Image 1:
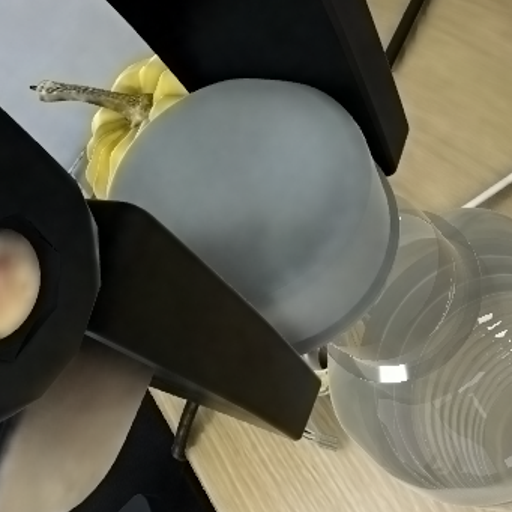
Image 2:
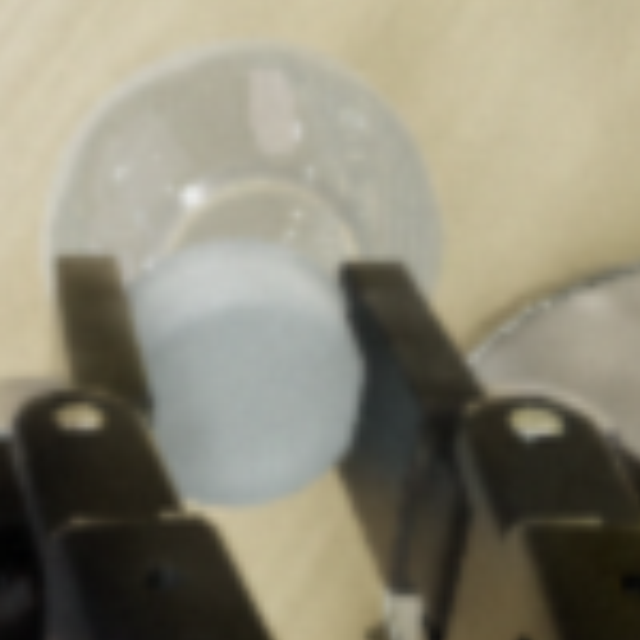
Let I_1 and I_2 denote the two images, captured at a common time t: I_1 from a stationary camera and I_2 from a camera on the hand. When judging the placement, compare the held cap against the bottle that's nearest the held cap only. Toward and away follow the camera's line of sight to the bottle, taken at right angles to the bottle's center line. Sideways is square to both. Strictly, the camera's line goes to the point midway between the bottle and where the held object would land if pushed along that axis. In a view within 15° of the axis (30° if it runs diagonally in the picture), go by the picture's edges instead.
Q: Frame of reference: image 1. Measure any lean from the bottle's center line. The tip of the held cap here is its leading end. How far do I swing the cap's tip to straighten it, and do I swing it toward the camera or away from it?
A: 14°, toward the camera
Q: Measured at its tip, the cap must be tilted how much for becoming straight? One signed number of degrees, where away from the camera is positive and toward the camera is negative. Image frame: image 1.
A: -14°
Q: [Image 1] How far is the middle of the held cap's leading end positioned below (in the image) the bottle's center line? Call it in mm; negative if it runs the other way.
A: 3.7
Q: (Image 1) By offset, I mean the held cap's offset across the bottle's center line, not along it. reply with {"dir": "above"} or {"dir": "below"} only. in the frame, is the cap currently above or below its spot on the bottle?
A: {"dir": "below"}
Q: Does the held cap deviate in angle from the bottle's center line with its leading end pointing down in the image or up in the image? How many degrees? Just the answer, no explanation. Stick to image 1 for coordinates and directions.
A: Down, 13°
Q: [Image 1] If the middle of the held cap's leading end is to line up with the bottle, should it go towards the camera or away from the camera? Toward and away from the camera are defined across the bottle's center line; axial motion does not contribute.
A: Away
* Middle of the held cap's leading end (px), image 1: (266, 236)
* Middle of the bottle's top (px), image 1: (381, 284)
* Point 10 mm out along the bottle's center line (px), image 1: (350, 259)
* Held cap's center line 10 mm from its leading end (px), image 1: (231, 190)
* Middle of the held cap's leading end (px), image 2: (226, 354)
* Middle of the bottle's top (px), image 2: (258, 279)
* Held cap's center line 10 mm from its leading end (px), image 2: (239, 399)
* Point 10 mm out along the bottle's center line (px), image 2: (264, 290)
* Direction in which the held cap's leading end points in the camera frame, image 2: [0.01, -0.54, 0.84]
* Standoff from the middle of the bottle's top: 32.4 mm
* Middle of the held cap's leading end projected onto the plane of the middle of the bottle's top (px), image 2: (212, 310)
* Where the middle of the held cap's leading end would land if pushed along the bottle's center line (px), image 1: (395, 323)
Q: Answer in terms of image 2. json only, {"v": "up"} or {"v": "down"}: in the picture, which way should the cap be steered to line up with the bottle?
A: {"v": "up"}
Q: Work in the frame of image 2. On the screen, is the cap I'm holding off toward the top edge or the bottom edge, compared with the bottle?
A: bottom
